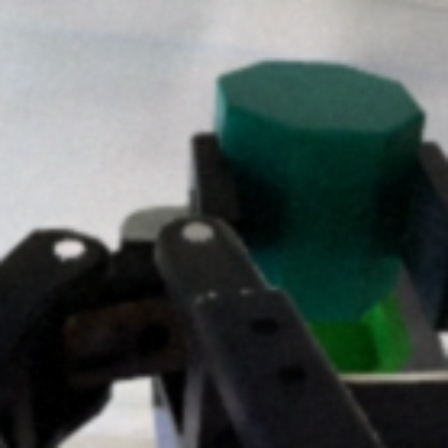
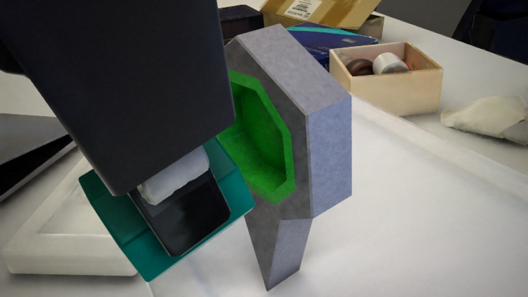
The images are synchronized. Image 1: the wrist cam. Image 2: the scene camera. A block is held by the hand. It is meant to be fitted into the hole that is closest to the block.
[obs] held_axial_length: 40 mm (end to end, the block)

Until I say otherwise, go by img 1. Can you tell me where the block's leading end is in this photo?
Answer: [299, 272]
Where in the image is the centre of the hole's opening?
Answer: [295, 326]
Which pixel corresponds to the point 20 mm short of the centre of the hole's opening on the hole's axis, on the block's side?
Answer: [300, 262]
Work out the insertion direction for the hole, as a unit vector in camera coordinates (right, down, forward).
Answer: [0.03, 0.78, 0.63]
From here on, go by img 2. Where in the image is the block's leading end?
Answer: [219, 163]
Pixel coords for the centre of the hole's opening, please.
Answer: [247, 139]
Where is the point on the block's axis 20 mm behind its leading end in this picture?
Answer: [169, 196]
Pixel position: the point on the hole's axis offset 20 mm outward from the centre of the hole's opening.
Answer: [198, 160]
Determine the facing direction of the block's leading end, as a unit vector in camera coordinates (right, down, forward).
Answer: [0.78, -0.54, 0.32]
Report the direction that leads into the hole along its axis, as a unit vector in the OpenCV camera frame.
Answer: [0.78, -0.36, 0.51]
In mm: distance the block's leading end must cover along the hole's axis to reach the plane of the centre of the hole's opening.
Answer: 11.8 mm
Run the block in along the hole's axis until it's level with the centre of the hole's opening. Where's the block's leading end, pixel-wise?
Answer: [247, 150]
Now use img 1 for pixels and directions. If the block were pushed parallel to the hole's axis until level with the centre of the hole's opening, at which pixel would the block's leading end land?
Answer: [296, 308]
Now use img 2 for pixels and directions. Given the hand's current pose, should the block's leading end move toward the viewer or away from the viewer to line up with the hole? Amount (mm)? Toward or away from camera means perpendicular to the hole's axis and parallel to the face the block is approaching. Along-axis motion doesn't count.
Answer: 3.4 mm toward
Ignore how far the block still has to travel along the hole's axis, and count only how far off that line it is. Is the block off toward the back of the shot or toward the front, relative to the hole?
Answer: Toward the back
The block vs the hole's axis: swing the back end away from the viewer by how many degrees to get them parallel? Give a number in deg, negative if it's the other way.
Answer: -12
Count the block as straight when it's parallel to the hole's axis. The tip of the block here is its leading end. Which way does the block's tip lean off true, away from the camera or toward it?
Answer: Toward
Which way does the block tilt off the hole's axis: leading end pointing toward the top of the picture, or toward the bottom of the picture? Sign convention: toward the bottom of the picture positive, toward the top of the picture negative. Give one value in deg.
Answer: -10
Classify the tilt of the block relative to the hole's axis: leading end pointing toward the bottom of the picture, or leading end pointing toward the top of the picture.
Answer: up
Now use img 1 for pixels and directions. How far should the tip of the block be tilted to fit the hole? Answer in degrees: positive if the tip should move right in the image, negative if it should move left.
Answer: +2°
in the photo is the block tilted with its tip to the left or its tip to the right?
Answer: left
